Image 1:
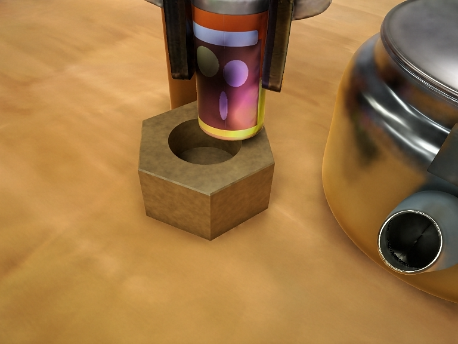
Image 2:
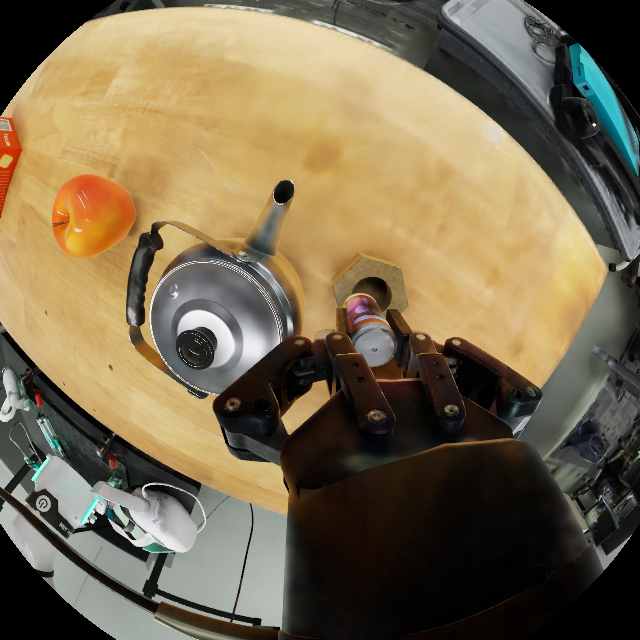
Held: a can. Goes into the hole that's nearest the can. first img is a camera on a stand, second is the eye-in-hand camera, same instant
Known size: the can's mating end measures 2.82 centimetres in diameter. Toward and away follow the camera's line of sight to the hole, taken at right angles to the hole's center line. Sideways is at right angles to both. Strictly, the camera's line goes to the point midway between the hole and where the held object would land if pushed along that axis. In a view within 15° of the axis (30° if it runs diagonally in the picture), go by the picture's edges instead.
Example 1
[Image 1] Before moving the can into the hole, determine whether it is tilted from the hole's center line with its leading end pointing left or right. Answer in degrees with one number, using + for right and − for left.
-1
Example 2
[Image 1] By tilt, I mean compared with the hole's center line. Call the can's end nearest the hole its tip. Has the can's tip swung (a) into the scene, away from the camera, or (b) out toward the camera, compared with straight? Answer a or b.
b
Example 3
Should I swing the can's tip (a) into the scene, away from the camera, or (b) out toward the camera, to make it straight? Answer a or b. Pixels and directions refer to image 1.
a
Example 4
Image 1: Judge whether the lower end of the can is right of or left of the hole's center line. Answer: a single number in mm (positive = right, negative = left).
+11
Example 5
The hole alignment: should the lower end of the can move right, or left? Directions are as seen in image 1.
left
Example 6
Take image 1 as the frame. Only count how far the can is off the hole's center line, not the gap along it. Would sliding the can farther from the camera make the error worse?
Yes
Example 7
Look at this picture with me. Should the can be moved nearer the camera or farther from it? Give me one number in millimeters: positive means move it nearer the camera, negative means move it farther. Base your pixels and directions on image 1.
+8 mm
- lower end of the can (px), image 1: (230, 124)
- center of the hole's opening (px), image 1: (205, 139)
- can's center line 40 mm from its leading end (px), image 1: (235, 30)
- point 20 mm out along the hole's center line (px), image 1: (204, 99)
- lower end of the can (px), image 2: (359, 309)
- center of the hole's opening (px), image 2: (371, 296)
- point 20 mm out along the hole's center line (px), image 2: (376, 304)
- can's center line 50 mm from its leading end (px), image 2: (369, 344)
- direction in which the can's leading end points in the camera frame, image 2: [0.02, -0.44, 0.90]
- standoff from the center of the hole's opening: 2 mm
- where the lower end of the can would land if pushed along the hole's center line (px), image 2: (359, 308)
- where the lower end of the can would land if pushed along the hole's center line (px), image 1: (230, 128)
